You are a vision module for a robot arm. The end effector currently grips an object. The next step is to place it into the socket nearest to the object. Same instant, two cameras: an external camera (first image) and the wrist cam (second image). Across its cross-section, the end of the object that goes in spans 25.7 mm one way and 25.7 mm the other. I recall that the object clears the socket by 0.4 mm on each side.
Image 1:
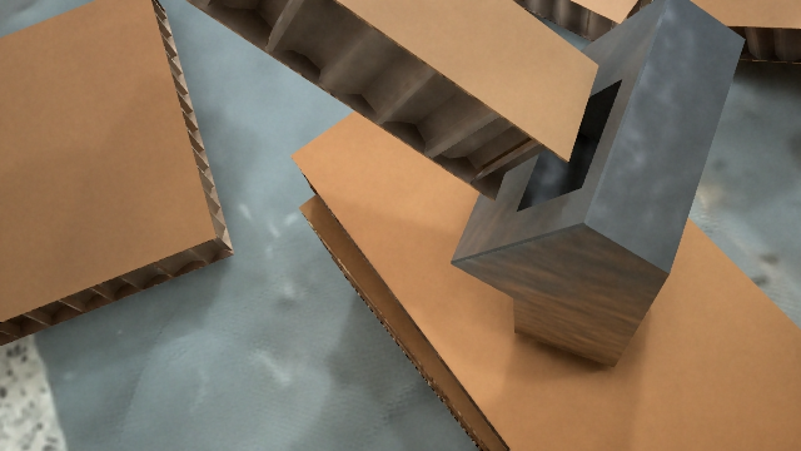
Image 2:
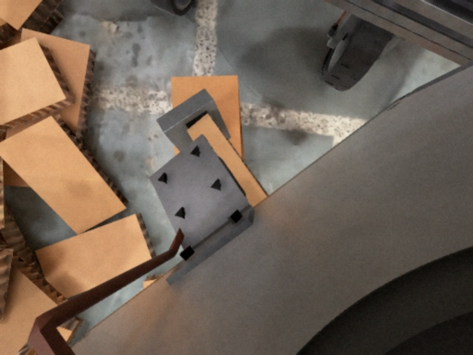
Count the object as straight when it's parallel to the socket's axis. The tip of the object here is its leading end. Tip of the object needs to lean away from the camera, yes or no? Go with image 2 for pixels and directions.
No

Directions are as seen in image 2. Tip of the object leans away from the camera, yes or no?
Yes

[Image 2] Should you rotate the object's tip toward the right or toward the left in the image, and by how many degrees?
Toward the left, 2°

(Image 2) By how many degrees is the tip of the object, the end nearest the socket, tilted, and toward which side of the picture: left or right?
2° to the right

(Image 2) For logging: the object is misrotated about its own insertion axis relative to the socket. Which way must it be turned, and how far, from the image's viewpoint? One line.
clockwise 9 degrees
